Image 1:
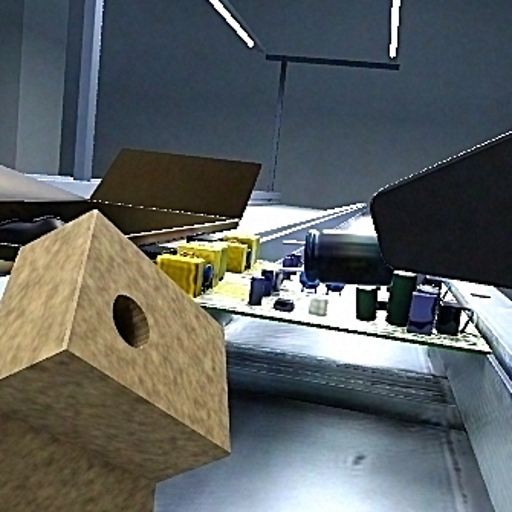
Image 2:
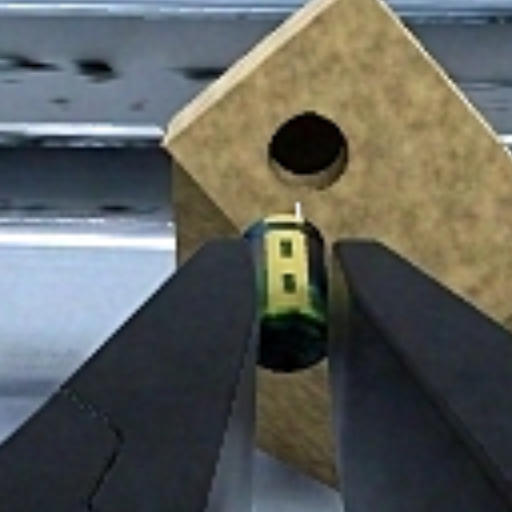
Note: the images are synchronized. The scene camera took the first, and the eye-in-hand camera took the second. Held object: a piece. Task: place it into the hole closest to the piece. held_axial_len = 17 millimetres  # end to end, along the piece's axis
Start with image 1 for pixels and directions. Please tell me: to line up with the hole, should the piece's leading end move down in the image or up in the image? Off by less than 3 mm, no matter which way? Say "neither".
neither
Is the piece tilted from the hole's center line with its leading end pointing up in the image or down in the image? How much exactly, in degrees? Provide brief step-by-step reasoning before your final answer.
Leading end at (280, 255)
10 mm back along its center line: (344, 257)
If it were straight, that would be at (338, 229)
The difference has a component of 28.6 px down in the image
At about 6.51 px/mm, that's 28.6 / 6.51 = 4.4 mm
Its tail end leans asin(4.4 / 10) = 26° that way, so its leading end points up in the image
=> Up, 26 degrees
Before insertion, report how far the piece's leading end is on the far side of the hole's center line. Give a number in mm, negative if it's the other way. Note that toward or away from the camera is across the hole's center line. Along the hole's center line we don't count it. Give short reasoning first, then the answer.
Leading end at (280, 255), hole at (131, 321)
Gap along the axis ≈ 30.8 mm
Pushed straight in, it lands at (120, 328)
Its miss has a component of 13.3 px towards the camera
Scale that way ≈ 3.33 px/mm
Offset = 13.3 / 3.33 = 4.0 mm
=> -4.0
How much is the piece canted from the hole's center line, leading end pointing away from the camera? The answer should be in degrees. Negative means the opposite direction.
-3
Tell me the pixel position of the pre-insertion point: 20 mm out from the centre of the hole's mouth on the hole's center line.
(228, 276)
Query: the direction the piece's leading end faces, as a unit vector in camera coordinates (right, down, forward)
[-0.99, -0.03, 0.14]
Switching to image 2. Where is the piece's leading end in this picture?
(280, 217)
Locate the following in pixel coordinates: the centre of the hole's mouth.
(308, 153)
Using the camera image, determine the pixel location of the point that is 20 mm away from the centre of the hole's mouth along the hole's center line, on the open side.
(315, 190)
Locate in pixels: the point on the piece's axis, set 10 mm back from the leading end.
(284, 286)
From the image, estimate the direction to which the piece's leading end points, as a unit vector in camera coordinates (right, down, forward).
[0.01, -0.61, 0.79]
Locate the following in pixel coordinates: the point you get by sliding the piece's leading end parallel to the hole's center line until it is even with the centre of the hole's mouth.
(276, 154)
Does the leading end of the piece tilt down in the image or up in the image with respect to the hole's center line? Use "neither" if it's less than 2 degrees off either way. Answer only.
Up
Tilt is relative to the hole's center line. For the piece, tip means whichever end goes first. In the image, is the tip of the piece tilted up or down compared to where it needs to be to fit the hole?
up
